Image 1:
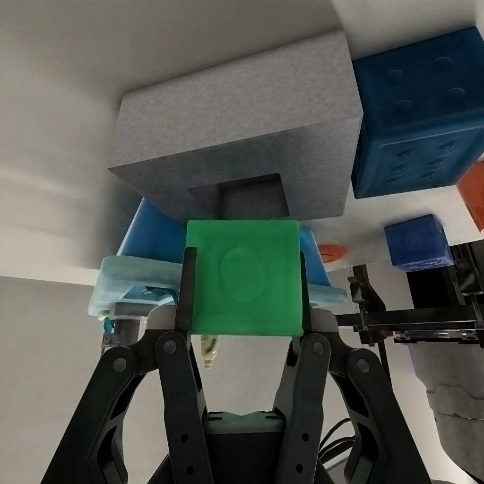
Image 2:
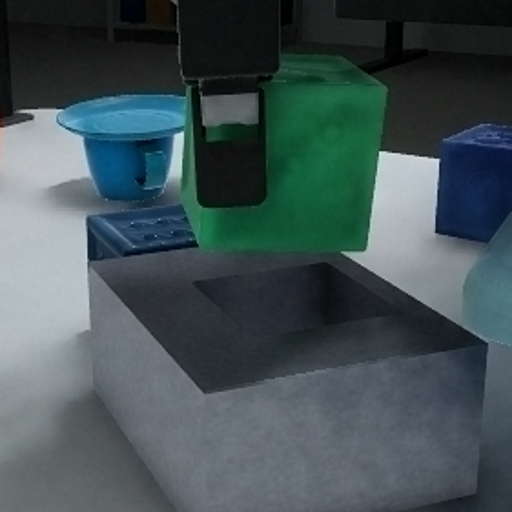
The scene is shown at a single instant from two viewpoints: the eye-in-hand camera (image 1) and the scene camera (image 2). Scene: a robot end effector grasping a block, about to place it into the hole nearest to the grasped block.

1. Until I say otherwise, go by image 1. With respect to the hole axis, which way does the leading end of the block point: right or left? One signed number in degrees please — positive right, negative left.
1
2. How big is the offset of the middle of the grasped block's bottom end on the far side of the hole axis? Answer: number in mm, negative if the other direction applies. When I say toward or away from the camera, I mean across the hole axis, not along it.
-9
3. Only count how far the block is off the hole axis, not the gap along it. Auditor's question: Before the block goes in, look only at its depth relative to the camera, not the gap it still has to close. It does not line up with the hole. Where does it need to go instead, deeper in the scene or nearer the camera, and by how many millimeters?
Deeper in the scene, 9 mm
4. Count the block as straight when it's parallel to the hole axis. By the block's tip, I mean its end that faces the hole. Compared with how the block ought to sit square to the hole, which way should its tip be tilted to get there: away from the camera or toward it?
Away from the camera
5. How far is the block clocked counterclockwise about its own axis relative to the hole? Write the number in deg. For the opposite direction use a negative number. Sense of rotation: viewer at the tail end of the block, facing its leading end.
-14
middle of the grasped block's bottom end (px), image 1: [244, 235]
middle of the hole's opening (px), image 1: [243, 204]
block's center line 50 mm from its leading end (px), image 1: [243, 325]
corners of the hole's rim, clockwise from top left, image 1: [185, 188], [279, 172], [290, 216], [219, 225]
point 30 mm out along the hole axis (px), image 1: [243, 247]
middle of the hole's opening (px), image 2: [292, 296]
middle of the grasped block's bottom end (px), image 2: [267, 225]
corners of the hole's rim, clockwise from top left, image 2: [190, 281], [326, 261], [404, 312], [252, 337]
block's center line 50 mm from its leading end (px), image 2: [280, 77]
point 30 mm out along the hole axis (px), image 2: [294, 213]
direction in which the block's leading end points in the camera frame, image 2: [-0.05, 0.94, 0.35]
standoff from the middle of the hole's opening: 26 mm
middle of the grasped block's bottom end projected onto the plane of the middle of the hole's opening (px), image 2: [267, 297]
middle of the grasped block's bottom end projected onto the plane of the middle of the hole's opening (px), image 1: [243, 197]
